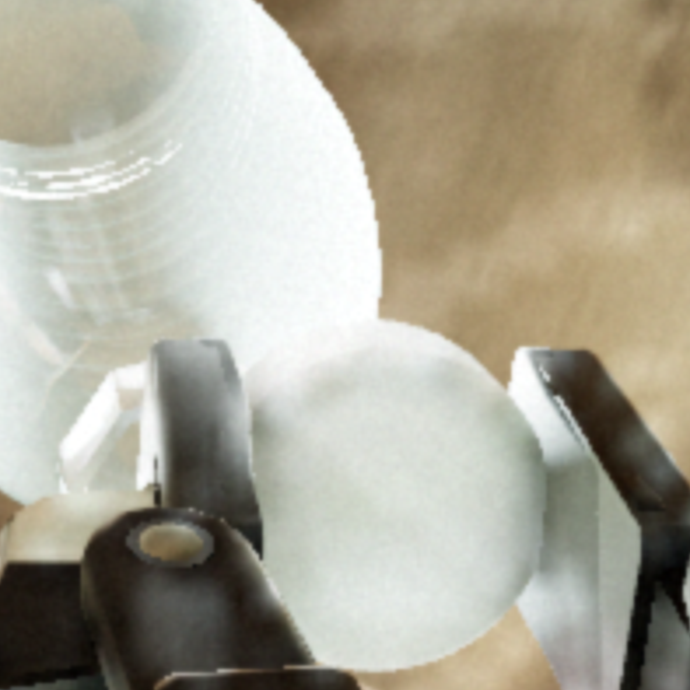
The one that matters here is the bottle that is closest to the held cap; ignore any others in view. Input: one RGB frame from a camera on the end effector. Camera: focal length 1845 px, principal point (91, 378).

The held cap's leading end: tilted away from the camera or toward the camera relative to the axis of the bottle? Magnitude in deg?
away, 13°
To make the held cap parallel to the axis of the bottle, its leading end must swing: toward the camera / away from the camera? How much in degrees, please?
toward, 13°
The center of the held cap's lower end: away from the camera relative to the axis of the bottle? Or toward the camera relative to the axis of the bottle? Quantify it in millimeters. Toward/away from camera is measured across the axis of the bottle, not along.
toward, 0.7 mm
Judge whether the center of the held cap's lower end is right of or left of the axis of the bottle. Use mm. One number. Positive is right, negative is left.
+15.3
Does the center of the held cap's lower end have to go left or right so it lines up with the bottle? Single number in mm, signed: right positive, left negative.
-15.3
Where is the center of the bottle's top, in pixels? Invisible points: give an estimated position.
(195, 501)
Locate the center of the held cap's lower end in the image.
(360, 475)
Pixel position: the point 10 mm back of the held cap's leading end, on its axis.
(381, 511)
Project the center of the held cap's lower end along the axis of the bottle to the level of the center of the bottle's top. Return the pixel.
(346, 443)
